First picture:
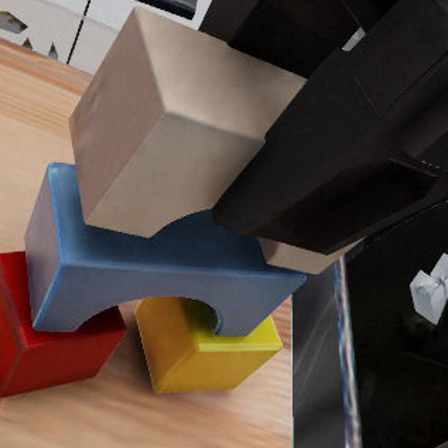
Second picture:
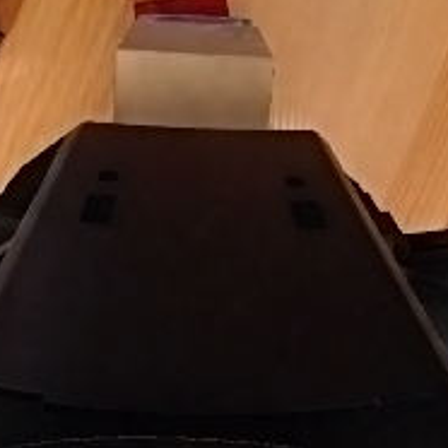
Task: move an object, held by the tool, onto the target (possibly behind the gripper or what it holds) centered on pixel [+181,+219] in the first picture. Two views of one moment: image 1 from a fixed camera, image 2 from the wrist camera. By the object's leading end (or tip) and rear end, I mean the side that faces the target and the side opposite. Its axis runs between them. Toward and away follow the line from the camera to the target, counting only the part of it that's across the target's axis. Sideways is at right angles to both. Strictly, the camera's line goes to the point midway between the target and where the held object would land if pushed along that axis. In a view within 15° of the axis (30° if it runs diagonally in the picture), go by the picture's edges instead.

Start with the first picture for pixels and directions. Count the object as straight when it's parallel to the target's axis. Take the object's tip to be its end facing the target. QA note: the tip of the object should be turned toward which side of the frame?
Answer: Right
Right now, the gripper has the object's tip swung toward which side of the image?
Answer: Left
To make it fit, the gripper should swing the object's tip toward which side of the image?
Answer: Right
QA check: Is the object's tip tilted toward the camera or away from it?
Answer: The tip is tilted 6° toward the camera.
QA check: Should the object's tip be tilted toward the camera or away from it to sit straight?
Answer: The tip should be tilted 6° away from the camera.
